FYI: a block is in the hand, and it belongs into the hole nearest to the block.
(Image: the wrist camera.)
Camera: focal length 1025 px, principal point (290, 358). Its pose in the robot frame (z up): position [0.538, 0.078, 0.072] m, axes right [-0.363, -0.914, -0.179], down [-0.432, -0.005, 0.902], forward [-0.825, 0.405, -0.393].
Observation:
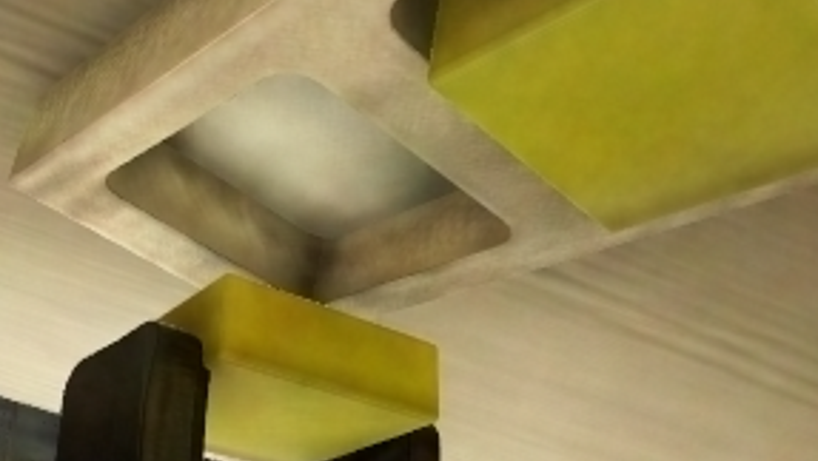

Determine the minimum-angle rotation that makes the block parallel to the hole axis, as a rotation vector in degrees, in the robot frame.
[-7, 4, 0]
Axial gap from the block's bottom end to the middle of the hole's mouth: 14.5 mm

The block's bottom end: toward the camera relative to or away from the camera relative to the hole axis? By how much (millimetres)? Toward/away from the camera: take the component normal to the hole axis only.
Away, 11.8 mm

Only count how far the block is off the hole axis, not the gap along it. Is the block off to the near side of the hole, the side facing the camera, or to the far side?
far
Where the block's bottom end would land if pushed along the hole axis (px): (287, 252)
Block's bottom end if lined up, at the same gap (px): (282, 310)

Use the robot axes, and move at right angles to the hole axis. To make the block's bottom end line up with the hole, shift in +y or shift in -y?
-y
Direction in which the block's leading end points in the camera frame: [0.04, -0.92, 0.38]
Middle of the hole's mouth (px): (303, 209)

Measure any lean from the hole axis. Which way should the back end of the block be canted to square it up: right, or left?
It should be canted left.

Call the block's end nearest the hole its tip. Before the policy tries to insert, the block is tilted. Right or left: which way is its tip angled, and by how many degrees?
Left, 7.9 degrees

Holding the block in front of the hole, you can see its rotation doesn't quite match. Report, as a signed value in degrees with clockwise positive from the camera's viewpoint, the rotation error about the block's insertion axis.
-6.3 degrees
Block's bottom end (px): (267, 346)
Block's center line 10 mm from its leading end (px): (263, 418)
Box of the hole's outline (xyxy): [92, 62, 525, 309]
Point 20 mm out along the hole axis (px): (274, 350)

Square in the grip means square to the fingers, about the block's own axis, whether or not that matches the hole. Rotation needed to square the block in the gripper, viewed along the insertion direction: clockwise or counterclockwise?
Clockwise

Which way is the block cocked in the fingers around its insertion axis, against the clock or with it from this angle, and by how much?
Against the clock, 5.3°
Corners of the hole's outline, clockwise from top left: (92, 182), (290, 62), (525, 237), (312, 309)

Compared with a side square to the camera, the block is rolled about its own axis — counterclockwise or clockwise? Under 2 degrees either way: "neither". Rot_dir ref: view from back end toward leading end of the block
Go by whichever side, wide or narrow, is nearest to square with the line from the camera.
Clockwise

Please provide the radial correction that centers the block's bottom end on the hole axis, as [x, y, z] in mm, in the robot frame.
[10.0, -6.3, 0.0]
